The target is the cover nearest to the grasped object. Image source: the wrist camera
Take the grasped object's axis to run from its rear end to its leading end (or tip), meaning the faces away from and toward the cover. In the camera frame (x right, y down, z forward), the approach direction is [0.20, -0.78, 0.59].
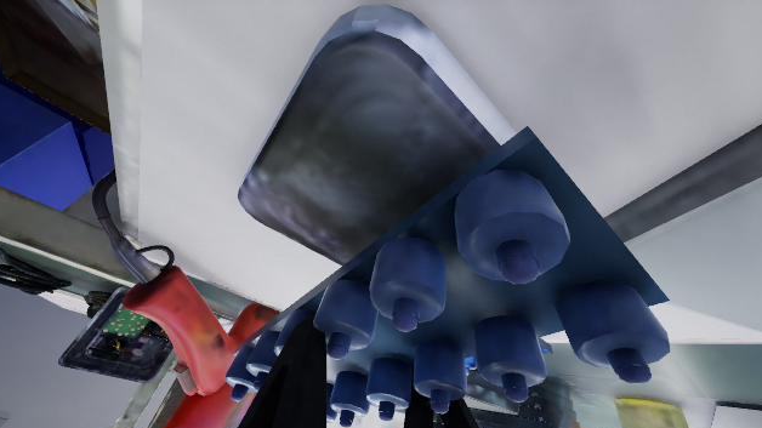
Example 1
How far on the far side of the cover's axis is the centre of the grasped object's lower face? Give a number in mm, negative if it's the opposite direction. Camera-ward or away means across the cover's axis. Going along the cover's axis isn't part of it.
18

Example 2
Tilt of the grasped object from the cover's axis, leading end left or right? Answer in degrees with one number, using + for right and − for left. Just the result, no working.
-1

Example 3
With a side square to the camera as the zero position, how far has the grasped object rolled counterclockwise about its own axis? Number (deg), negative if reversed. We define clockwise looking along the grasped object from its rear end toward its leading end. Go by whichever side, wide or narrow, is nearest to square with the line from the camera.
-35

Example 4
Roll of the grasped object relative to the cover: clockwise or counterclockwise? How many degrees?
counterclockwise, 2°

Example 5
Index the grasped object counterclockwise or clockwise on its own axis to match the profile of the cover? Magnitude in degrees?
clockwise, 2°

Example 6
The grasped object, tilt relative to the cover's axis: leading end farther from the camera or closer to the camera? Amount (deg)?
farther, 15°

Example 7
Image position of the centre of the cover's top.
[385, 226]

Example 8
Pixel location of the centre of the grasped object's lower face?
[377, 323]

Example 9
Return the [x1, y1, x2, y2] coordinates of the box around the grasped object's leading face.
[239, 125, 654, 387]

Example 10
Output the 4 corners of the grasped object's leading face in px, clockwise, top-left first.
[239, 344], [527, 125], [654, 282], [329, 387]

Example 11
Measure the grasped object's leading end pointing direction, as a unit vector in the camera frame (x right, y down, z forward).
[0.16, -0.61, 0.78]

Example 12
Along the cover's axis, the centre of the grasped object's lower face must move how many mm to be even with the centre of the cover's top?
37 mm

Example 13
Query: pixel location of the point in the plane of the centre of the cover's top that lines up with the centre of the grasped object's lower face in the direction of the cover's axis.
[392, 248]

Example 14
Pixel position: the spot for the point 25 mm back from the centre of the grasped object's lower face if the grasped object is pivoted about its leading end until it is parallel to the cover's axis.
[362, 394]
